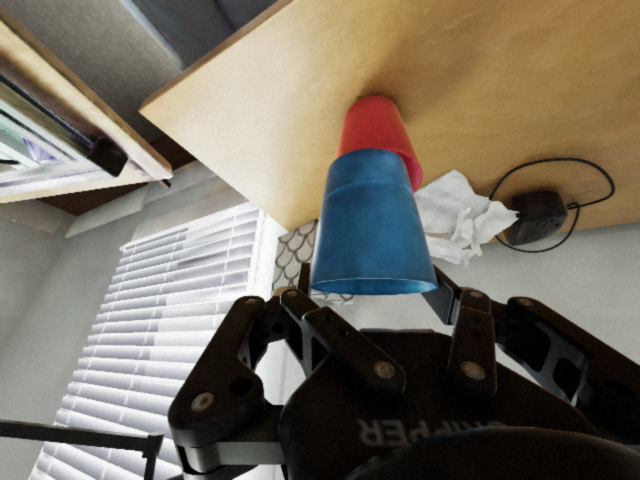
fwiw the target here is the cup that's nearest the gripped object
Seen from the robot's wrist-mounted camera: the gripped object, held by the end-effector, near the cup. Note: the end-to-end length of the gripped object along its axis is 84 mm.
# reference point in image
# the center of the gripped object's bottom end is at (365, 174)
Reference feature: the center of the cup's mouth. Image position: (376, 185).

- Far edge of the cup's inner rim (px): (377, 208)
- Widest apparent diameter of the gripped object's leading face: 80 px
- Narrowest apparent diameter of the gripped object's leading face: 46 px
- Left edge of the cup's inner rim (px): (334, 190)
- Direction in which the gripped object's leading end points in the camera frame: [0.03, -0.95, 0.33]
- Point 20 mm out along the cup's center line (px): (377, 203)
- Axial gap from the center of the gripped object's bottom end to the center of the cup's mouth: 16.2 mm
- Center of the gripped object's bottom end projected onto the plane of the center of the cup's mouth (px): (364, 158)
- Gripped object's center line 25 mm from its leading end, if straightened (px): (367, 201)

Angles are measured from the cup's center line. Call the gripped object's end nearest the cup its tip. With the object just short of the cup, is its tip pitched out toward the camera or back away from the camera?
Out toward the camera

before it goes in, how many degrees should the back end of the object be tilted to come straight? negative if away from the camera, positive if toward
+8°

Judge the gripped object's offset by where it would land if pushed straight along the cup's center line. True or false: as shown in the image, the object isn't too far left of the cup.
False

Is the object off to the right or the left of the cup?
It's off to the left.

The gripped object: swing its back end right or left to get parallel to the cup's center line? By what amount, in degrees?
1 degree right

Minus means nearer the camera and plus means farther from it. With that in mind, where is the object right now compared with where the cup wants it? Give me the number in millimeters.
-33.6 mm

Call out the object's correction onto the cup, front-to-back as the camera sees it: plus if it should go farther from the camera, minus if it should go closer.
+33.6 mm
